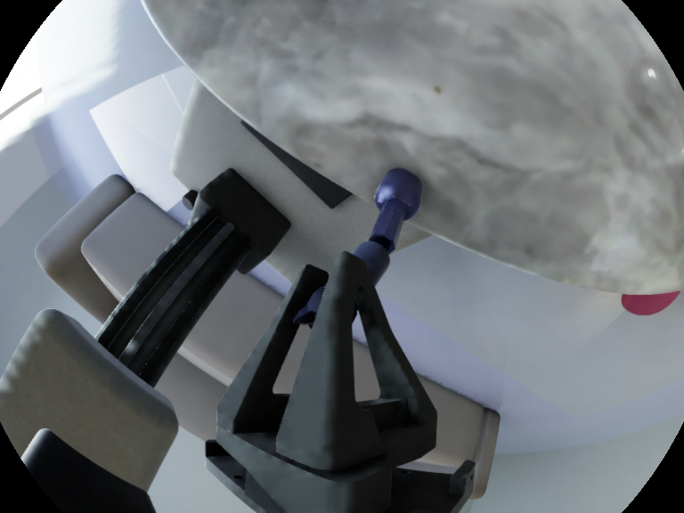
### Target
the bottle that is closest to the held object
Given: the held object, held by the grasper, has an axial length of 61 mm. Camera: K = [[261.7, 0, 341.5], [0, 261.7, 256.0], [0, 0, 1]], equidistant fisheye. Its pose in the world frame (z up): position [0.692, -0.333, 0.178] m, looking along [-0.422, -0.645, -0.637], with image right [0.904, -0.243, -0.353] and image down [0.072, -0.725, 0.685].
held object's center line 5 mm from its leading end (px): [369, 262]
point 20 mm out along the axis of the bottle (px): [371, 270]
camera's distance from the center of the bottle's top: 14.9 cm
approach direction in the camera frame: [0.35, -0.69, 0.64]
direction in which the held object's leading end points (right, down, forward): [0.47, -0.49, 0.74]
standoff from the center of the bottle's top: 9.8 mm
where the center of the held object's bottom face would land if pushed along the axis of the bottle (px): [377, 245]
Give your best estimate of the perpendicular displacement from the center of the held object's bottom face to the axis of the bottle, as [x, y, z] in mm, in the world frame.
[2.8, 1.1, 0.0]
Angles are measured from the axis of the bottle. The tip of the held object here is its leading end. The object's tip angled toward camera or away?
away
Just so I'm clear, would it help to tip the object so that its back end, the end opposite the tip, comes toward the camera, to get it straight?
No
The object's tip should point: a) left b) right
a
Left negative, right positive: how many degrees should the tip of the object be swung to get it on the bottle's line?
-9°
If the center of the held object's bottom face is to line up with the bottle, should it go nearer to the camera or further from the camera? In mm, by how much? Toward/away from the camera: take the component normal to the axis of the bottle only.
nearer, 2.1 mm
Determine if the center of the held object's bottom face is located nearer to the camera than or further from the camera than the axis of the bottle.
further
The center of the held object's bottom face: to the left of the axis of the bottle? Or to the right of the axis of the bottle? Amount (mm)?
left, 2.1 mm
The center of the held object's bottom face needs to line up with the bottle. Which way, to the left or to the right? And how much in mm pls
right, 2.1 mm
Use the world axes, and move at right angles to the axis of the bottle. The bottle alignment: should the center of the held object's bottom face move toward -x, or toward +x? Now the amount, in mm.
+x, 2.8 mm
